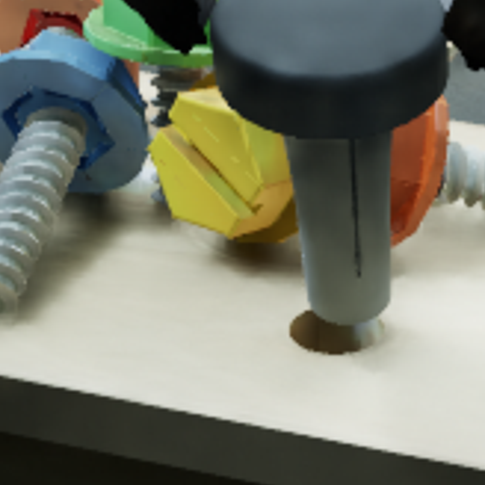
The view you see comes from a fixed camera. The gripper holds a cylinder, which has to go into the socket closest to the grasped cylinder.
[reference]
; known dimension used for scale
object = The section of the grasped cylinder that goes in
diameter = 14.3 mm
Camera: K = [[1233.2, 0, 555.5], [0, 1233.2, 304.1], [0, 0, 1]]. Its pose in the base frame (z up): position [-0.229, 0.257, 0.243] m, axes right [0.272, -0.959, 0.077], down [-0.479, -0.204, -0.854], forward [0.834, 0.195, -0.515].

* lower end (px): [349, 296]
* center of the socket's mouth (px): [336, 328]
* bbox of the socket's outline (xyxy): [288, 304, 384, 354]
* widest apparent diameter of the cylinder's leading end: 85 px
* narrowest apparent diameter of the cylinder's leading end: 58 px
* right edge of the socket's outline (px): [384, 327]
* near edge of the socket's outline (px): [337, 354]
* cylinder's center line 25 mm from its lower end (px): [341, 180]
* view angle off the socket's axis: 58 degrees
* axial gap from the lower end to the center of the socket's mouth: 7.7 mm
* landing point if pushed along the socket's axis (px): [350, 334]
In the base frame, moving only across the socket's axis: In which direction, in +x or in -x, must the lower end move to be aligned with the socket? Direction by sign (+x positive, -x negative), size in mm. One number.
0.8
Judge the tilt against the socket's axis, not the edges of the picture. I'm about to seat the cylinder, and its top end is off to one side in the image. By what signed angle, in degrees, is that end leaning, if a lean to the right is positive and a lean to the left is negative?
-3°
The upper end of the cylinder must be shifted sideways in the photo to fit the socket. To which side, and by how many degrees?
Right, 3°
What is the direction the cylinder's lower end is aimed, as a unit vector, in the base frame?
[0.23, 0.06, -0.97]
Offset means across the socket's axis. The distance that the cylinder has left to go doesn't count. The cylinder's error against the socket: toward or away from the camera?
Toward
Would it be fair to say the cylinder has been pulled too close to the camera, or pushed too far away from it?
pulled
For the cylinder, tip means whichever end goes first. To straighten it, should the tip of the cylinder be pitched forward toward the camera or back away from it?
The tip should be pitched forward toward the camera.
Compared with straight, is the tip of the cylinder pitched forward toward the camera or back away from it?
The tip is pitched back away from the camera.
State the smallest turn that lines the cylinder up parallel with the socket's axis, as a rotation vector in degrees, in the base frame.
[-3, 13, 0]
